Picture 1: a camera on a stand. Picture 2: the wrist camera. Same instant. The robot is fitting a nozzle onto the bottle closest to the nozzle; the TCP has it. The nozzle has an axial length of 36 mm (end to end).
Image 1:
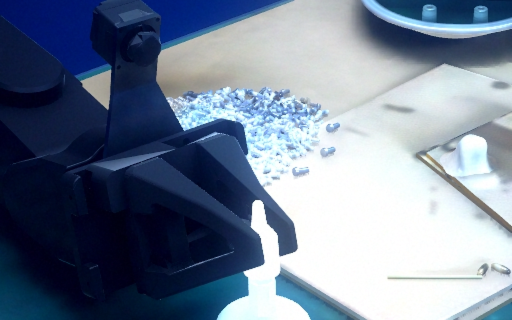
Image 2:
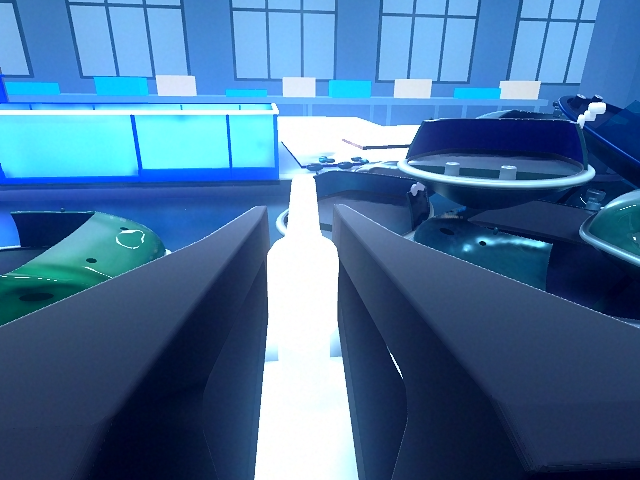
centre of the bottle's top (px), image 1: (262, 278)
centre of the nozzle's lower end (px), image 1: (261, 270)
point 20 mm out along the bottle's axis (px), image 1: (261, 242)
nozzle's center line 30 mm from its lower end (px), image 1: (260, 213)
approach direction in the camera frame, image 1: [0.02, 0.87, 0.49]
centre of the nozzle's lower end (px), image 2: (303, 320)
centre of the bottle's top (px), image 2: (303, 336)
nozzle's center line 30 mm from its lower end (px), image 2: (299, 203)
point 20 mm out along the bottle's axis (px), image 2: (303, 263)
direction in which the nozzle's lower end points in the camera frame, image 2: [0.01, 0.92, 0.40]
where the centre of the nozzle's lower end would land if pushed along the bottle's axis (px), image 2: (303, 336)
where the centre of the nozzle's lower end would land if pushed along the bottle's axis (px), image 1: (262, 278)
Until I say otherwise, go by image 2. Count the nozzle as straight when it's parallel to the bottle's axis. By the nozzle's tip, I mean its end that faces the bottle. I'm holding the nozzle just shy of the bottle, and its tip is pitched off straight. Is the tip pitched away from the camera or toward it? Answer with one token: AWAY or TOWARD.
AWAY
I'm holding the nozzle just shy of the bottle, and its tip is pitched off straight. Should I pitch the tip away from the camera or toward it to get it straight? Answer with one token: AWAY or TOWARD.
TOWARD
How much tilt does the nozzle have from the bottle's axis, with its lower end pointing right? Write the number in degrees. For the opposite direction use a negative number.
+1.2
